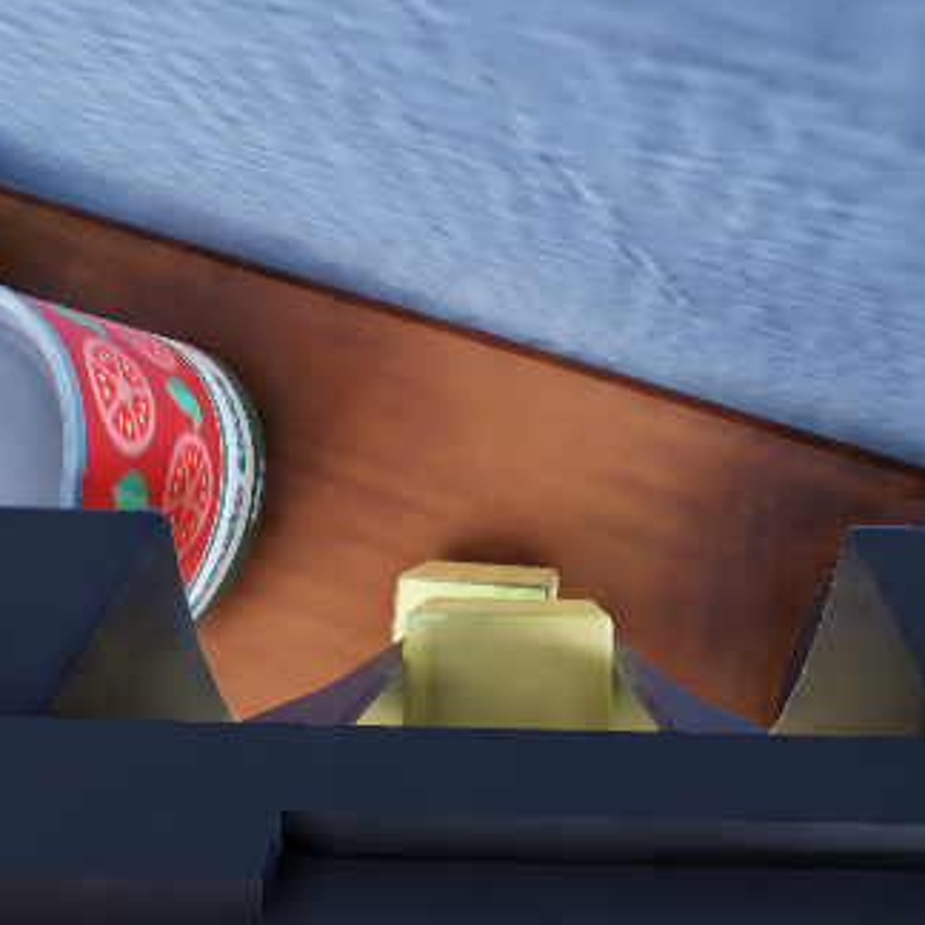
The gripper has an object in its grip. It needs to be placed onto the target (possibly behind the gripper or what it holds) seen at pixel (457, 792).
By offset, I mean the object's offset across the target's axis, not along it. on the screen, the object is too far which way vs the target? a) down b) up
b
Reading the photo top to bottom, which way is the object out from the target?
Toward the top
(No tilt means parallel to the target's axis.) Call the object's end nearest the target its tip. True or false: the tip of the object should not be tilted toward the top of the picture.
False
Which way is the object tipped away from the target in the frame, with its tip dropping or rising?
dropping
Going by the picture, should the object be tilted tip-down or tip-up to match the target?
tip-up
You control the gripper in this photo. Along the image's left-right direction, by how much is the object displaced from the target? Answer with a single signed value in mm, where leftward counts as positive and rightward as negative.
-10 mm
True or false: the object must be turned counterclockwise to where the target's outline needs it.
False
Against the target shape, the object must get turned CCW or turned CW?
CW
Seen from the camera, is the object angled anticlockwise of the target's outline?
Yes
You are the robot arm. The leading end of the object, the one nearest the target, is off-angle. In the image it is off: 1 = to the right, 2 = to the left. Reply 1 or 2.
2
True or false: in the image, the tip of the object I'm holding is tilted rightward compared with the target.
False
